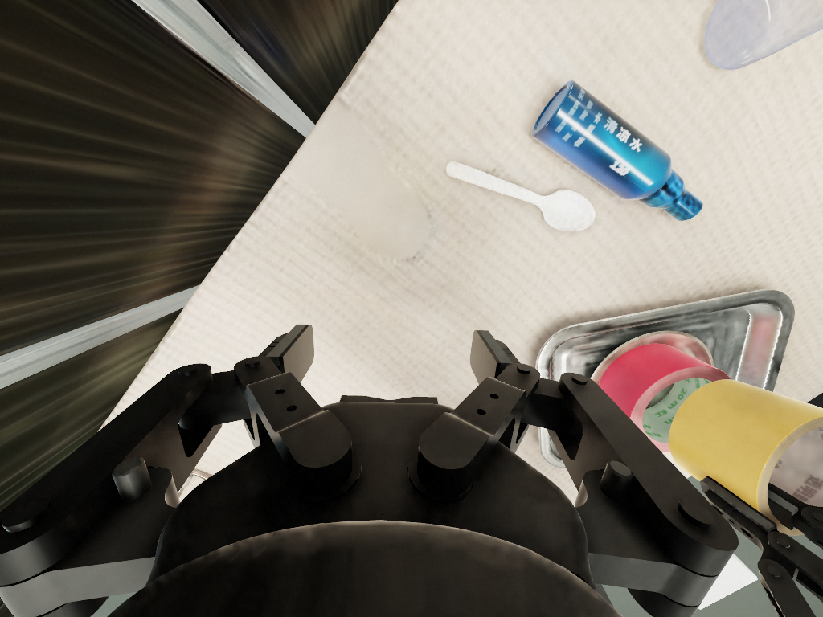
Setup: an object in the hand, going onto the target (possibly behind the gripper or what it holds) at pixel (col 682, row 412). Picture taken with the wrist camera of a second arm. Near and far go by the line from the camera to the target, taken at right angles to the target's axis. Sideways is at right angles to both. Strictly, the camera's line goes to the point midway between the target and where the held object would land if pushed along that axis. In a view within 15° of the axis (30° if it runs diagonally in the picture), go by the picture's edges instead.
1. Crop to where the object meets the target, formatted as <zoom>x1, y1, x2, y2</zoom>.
<zoom>553, 310, 823, 580</zoom>
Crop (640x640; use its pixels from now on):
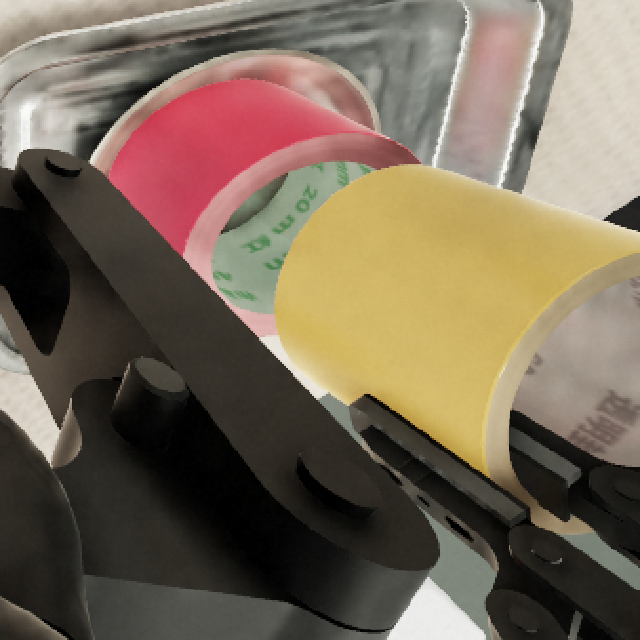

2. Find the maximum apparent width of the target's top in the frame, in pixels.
269

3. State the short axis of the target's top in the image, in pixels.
179

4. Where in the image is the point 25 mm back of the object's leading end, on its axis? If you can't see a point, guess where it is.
[474, 324]

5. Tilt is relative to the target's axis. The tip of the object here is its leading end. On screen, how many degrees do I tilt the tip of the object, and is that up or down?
11°, up

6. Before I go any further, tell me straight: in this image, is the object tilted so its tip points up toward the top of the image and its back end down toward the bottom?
No

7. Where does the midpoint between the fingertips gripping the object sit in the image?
[409, 419]

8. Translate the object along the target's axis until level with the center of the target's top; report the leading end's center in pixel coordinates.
[315, 234]

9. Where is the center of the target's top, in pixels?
[306, 241]

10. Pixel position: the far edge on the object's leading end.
[459, 332]

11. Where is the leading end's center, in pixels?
[384, 280]

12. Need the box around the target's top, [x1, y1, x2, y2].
[182, 133, 434, 337]

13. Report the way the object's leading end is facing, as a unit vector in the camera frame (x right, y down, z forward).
[-0.12, -0.15, 0.98]

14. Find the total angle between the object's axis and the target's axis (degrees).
11
